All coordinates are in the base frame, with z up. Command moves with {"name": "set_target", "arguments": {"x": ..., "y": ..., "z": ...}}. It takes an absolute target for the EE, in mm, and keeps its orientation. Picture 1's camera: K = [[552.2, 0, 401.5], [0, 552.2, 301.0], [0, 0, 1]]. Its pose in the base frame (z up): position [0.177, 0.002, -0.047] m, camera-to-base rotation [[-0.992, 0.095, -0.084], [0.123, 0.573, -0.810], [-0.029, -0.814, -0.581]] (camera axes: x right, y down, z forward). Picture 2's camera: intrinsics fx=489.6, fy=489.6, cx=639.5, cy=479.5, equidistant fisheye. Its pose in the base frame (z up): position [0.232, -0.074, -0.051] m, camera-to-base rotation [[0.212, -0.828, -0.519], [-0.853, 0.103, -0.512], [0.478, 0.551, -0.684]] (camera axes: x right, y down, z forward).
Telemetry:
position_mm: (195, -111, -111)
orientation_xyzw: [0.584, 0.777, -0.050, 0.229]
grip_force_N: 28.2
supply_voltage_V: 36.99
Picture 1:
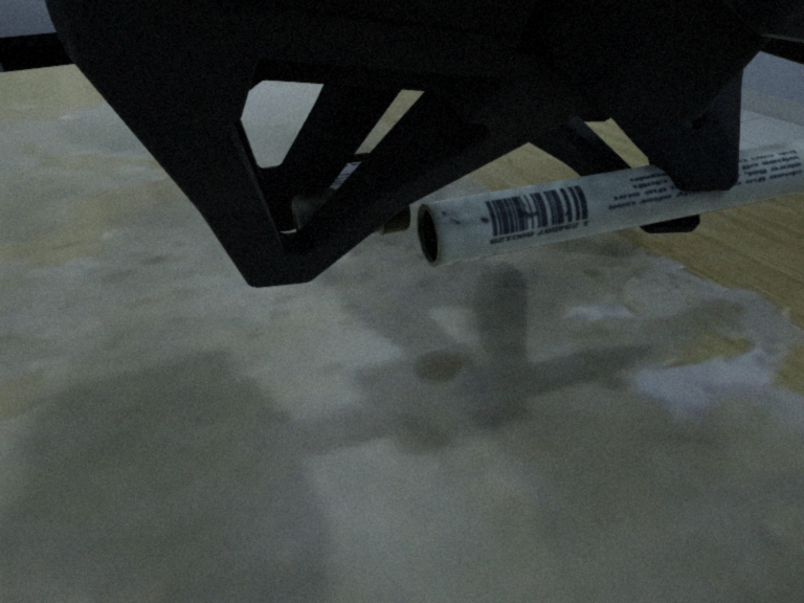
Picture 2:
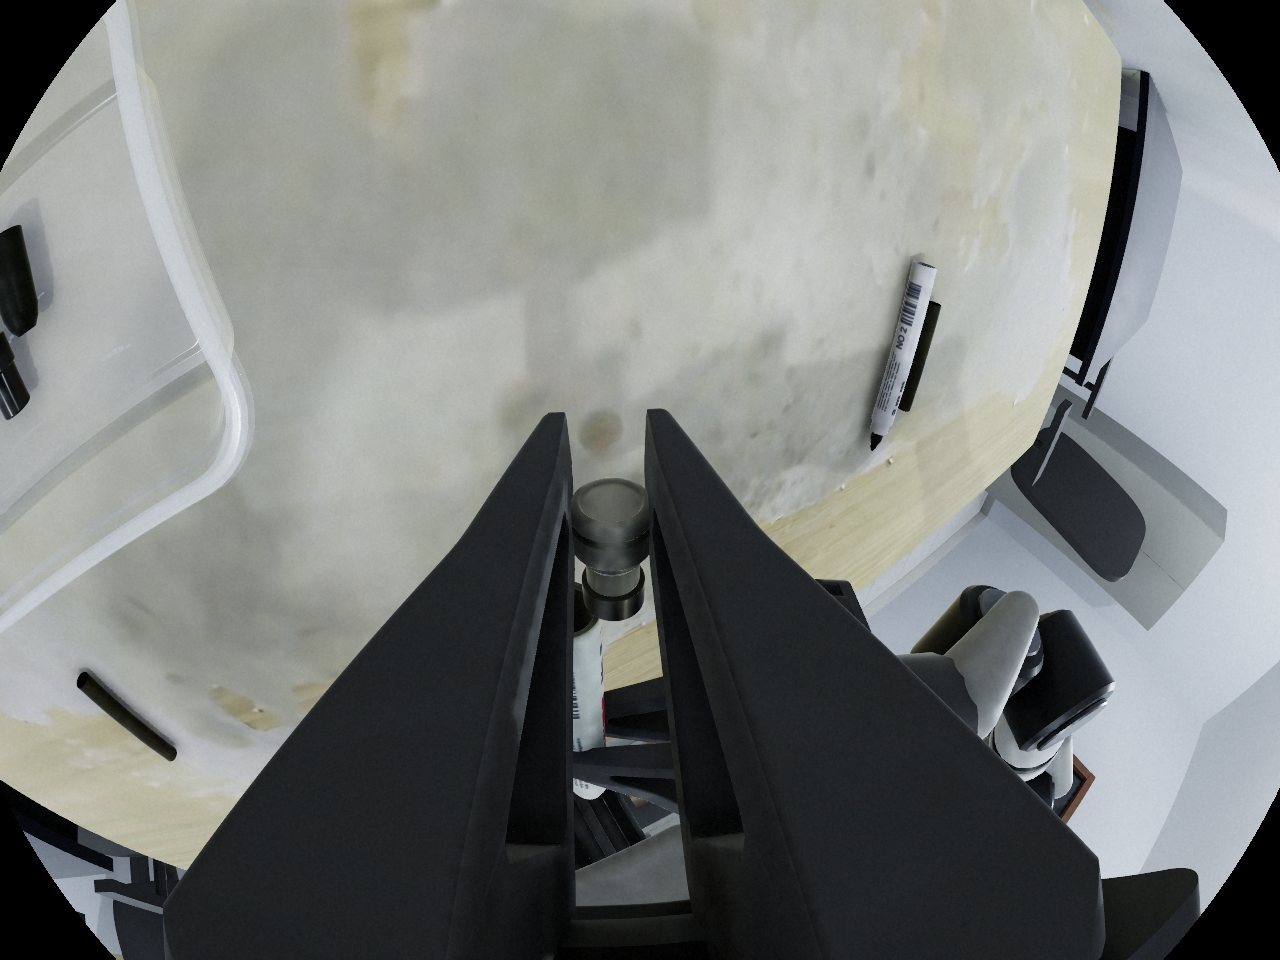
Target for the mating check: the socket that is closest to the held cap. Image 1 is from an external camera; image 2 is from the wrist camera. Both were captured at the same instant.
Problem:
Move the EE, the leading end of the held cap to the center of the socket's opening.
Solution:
{"name": "set_target", "arguments": {"x": 191, "y": -103, "z": -115}}
